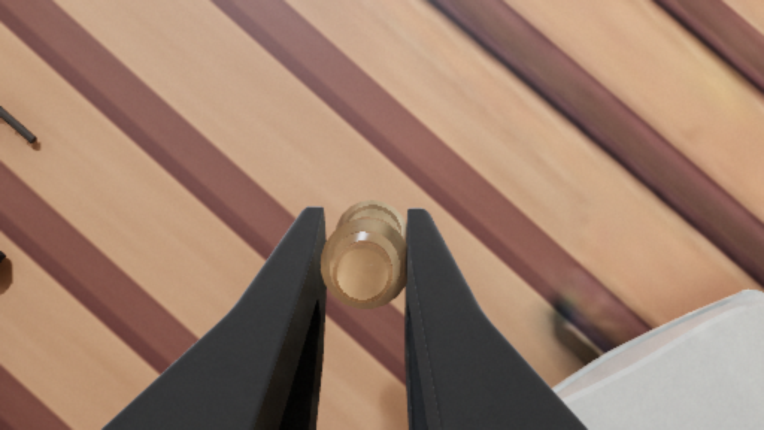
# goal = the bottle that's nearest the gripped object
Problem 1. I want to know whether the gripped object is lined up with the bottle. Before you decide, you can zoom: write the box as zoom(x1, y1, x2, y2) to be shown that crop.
zoom(270, 190, 440, 360)
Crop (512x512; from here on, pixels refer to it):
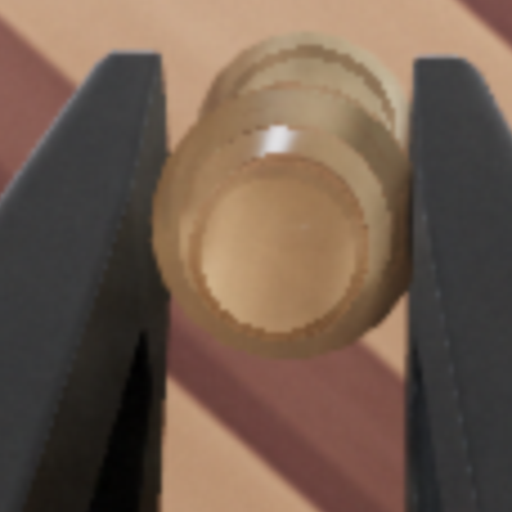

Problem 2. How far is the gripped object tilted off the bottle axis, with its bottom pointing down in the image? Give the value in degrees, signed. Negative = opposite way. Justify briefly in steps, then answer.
Bottom at (293, 204)
20 mm back along its center line: (282, 236)
If it were straight, that would be at (292, 202)
The difference has a component of 33.9 px down in the image
At about 20.92 px/mm, that's 33.9 / 20.92 = 1.6 mm
Its top leans asin(1.6 / 20) = 5° that way, so its bottom points up in the image
Answer: -5

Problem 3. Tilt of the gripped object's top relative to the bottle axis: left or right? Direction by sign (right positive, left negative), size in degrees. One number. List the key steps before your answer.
Bottom at (293, 204)
20 mm back along its center line: (282, 236)
If it were straight, that would be at (292, 202)
The difference has a component of 9.8 px left
At about 20.88 px/mm, that's 9.8 / 20.88 = 0.5 mm
Its top leans asin(0.5 / 20) = 1° that way, so its bottom points right
Answer: -1

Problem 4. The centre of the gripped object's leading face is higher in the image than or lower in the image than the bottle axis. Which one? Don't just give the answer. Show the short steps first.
Bottom at (293, 204), bottle at (307, 135)
Gap along the axis ≈ 2.8 mm
Pushed straight on, it lands at (293, 205)
Its miss has a component of 69.3 px down in the image
Scale that way ≈ 17.23 px/mm
Offset = 69.3 / 17.23 = 4.0 mm
Answer: Lower

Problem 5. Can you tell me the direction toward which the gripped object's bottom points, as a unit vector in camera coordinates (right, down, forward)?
[0.01, -0.02, 1.00]

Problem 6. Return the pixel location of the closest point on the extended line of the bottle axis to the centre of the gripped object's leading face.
(308, 133)

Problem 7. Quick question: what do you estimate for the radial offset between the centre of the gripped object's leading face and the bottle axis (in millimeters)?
4.1 mm
